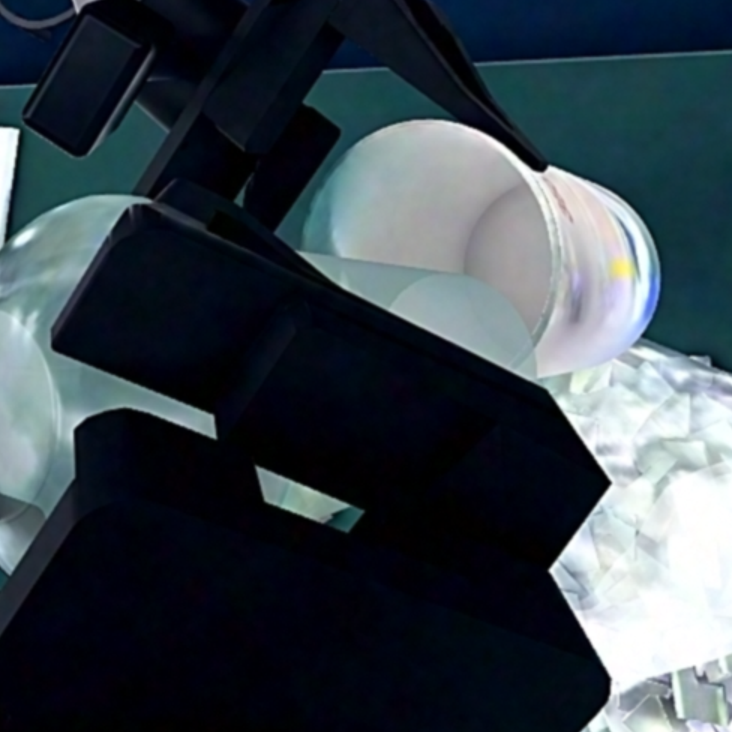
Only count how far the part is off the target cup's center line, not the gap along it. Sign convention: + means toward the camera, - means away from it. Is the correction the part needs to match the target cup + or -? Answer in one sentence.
The correction is -.
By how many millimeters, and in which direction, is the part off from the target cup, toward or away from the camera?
15.1 mm toward the camera
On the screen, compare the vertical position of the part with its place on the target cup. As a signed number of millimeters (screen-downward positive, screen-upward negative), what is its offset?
+30.9 mm
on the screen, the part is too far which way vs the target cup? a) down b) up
a
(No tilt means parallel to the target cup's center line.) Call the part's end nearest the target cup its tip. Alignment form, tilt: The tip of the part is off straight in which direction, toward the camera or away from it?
The tip is off straight by 6° toward the camera.
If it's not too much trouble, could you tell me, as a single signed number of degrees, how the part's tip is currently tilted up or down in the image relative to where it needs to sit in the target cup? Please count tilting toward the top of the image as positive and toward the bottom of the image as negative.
+2°
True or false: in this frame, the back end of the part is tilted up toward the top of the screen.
False
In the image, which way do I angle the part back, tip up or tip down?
Tip down
